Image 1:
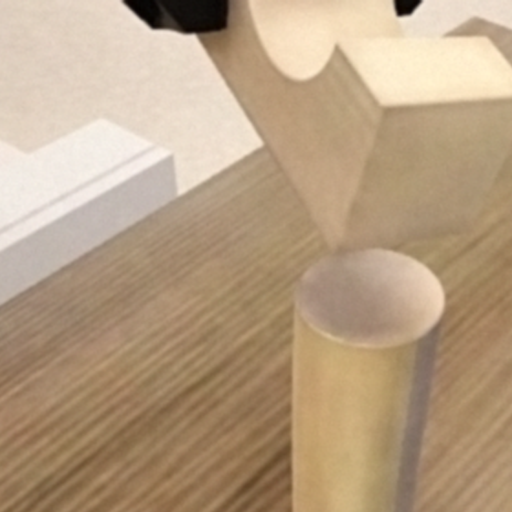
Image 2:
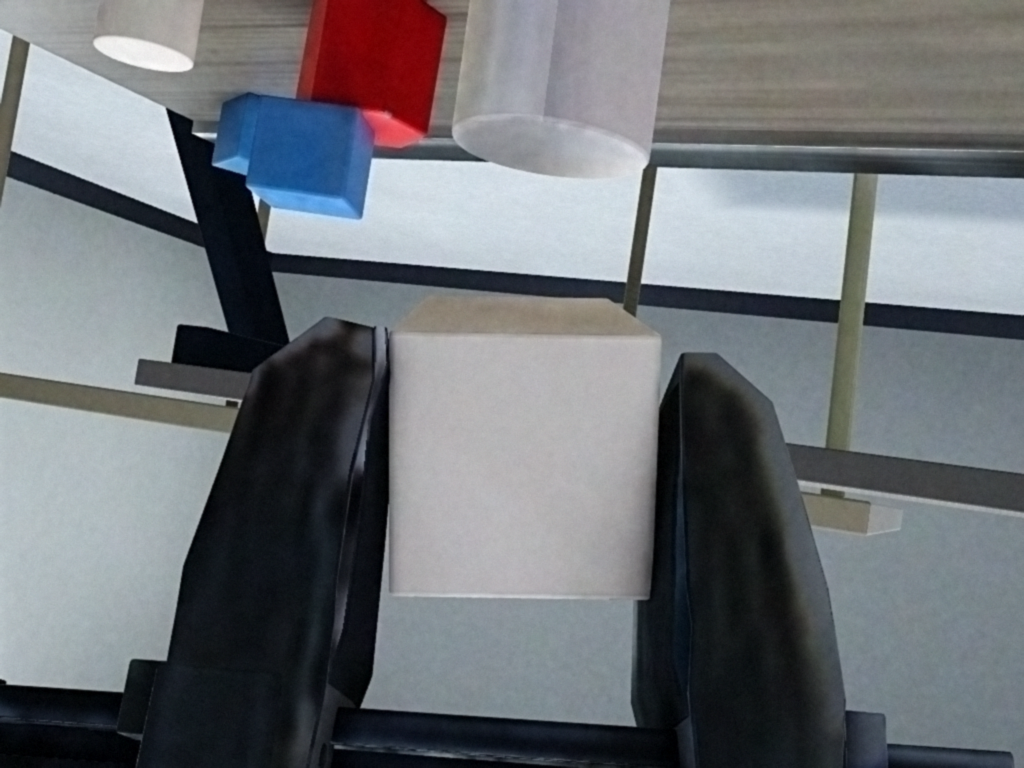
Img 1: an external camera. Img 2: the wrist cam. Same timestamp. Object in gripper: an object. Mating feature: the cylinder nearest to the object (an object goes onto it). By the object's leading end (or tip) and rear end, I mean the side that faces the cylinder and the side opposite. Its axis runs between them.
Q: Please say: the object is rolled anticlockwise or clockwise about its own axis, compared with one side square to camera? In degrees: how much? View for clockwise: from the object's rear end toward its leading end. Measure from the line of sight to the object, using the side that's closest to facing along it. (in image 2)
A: 1° clockwise

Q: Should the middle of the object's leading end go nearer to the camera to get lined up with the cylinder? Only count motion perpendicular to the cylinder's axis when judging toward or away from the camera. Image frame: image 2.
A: no

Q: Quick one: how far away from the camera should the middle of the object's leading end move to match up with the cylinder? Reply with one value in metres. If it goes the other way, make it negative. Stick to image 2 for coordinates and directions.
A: 0.0178

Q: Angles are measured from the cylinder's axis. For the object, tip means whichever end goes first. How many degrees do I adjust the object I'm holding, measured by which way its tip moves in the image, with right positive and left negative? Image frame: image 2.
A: 7°

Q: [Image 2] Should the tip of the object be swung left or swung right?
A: It should be swung right.

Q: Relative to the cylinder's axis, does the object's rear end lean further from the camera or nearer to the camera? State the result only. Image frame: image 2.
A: further
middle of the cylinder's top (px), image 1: (371, 292)
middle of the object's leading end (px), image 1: (326, 125)
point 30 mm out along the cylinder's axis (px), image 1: (380, 154)
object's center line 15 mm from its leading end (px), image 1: (346, 54)
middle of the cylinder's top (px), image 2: (549, 154)
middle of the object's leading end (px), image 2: (521, 311)
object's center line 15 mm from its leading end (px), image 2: (519, 423)
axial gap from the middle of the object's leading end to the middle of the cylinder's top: 0.0262 m
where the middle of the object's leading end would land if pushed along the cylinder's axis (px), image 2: (550, 117)
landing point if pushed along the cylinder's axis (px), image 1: (324, 243)

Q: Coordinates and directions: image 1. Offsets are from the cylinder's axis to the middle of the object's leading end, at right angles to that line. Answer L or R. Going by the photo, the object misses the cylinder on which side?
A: L
